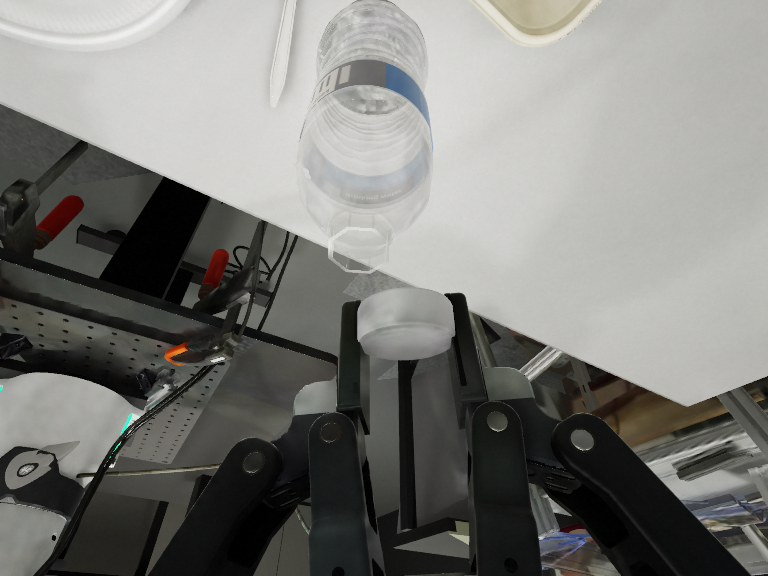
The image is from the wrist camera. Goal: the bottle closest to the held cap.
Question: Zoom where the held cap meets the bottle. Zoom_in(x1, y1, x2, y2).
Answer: zoom_in(250, 160, 520, 430)
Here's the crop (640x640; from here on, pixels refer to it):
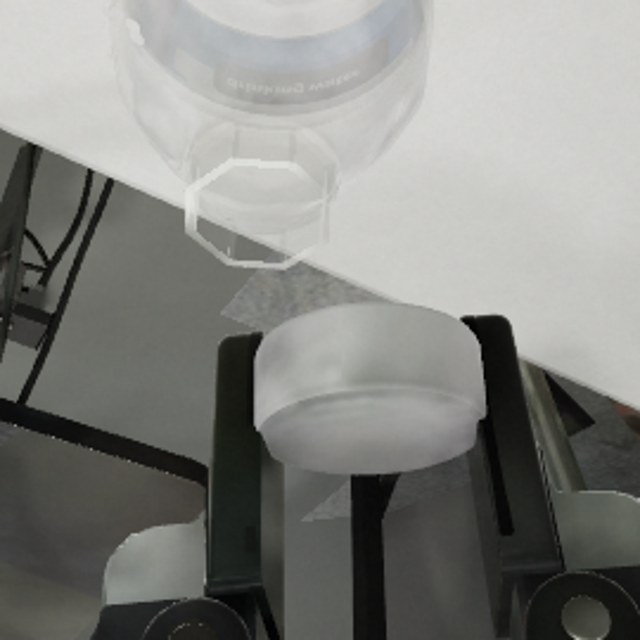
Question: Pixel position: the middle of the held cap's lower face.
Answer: (366, 353)
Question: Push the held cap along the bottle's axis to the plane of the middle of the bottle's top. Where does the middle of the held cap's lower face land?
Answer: (362, 204)
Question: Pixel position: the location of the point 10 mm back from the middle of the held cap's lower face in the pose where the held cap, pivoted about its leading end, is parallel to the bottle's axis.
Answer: (368, 415)
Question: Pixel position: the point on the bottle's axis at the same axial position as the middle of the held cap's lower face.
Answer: (250, 364)
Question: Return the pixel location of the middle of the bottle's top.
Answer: (260, 216)
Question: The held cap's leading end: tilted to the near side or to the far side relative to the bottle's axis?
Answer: Near side
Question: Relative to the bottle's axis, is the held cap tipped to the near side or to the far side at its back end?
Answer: Far side
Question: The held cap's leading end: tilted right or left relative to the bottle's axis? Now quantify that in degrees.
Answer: 2.3° left
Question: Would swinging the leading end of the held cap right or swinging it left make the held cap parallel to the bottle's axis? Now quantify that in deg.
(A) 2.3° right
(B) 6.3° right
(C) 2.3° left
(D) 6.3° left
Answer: A
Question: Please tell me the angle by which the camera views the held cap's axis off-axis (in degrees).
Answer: 63.6
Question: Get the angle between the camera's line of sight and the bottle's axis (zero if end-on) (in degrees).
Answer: 43.3
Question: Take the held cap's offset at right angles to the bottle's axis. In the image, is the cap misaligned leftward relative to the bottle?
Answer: No
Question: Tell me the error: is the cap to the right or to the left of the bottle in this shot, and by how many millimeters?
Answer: To the right, 15 millimeters
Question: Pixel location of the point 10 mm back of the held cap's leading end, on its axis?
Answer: (370, 423)
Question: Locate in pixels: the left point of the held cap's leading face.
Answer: (254, 355)
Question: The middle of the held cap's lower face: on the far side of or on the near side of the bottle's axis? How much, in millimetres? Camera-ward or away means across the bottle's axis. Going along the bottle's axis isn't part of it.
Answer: 3 mm to the near side
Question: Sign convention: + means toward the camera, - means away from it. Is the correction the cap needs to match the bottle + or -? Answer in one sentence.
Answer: The correction is -.
